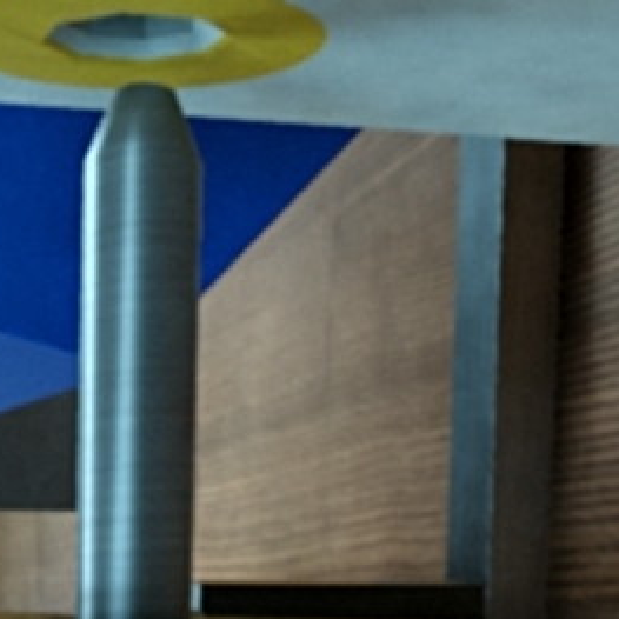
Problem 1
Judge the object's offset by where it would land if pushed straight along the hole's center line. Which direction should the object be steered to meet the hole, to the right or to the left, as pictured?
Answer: It should be steered to the left.
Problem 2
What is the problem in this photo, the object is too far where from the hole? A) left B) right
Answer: B
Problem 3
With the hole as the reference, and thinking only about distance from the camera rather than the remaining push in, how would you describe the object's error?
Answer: Closer to the camera than the target
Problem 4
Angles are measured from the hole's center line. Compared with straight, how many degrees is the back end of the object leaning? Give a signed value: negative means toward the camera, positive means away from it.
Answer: -1.7°
